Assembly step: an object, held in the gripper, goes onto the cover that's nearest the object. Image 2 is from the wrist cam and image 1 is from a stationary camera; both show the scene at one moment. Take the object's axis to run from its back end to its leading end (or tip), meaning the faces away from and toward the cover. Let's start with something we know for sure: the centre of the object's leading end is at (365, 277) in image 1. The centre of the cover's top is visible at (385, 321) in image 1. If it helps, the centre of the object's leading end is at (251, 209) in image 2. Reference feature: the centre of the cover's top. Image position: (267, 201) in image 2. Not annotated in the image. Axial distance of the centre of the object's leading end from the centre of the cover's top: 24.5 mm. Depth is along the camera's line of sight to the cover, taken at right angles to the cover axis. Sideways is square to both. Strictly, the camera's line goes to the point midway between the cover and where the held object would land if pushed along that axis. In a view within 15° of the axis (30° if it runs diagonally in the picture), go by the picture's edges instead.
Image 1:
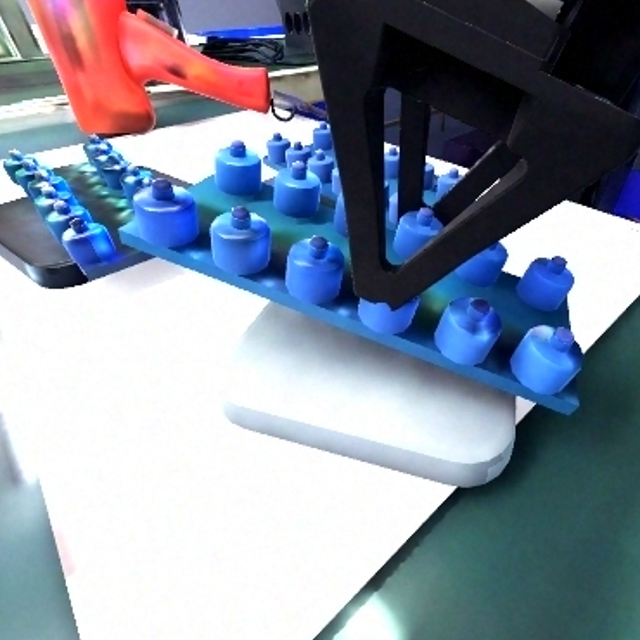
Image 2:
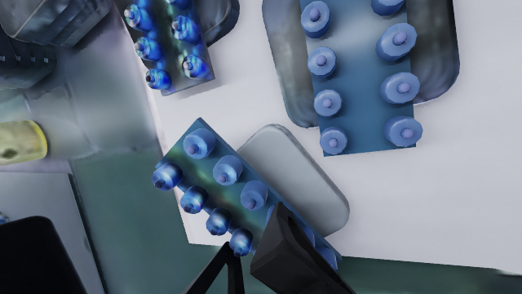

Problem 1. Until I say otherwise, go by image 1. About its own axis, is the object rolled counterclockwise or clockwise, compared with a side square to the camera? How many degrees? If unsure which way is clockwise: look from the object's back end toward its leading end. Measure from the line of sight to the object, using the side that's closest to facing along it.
11° clockwise
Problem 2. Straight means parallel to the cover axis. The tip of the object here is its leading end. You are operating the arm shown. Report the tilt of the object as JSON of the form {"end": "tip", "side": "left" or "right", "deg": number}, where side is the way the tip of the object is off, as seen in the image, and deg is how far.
{"end": "tip", "side": "left", "deg": 12}
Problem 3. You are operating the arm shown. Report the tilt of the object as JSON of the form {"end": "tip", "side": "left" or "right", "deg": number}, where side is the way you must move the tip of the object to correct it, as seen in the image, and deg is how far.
{"end": "tip", "side": "right", "deg": 12}
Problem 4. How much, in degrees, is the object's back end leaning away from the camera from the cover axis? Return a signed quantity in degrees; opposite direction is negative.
-4
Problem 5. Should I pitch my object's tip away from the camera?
No.
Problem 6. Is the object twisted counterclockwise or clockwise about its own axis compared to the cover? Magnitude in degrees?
1° clockwise
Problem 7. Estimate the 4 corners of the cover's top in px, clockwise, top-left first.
(318, 238), (521, 271), (514, 477), (191, 392)
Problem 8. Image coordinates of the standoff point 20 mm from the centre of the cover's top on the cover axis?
(386, 285)
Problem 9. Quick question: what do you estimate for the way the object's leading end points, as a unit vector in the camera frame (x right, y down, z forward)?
[-0.22, 0.71, 0.67]
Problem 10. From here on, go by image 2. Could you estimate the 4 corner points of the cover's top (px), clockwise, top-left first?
(197, 186), (271, 118), (358, 221), (264, 268)
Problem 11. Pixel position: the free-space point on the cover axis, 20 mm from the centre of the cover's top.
(260, 212)
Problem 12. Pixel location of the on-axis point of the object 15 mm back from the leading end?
(246, 222)
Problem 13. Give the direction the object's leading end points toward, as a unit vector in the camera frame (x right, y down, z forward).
[0.18, -0.39, 0.90]
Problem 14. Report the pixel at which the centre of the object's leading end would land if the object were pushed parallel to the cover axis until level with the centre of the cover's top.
(260, 196)
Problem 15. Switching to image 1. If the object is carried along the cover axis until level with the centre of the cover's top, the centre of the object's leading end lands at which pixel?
(366, 321)
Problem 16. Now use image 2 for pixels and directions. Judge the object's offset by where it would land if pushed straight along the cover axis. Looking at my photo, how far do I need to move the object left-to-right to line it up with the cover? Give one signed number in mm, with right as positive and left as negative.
+8.5 mm
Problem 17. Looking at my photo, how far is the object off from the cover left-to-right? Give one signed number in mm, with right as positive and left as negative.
-8.5 mm
